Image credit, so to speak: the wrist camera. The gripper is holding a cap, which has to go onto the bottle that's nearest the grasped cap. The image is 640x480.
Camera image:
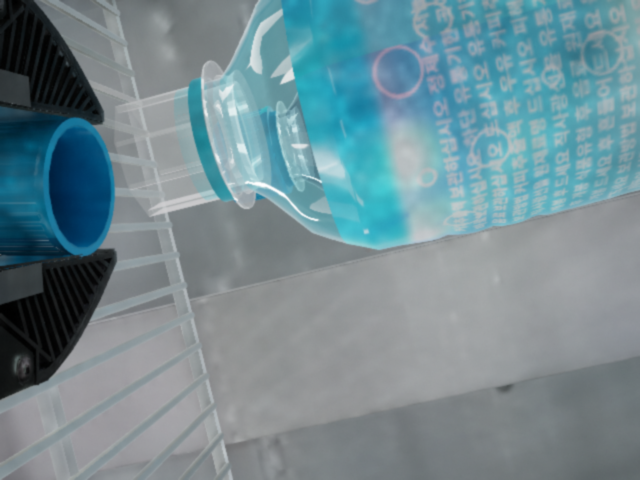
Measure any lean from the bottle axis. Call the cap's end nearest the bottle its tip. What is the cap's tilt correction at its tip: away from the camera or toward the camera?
The tip needs 6° away from the camera.

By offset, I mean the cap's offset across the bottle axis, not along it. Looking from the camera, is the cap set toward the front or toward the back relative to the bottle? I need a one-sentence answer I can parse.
It is set toward the back.

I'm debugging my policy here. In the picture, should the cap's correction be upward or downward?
Upward

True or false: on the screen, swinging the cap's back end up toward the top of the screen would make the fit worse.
True
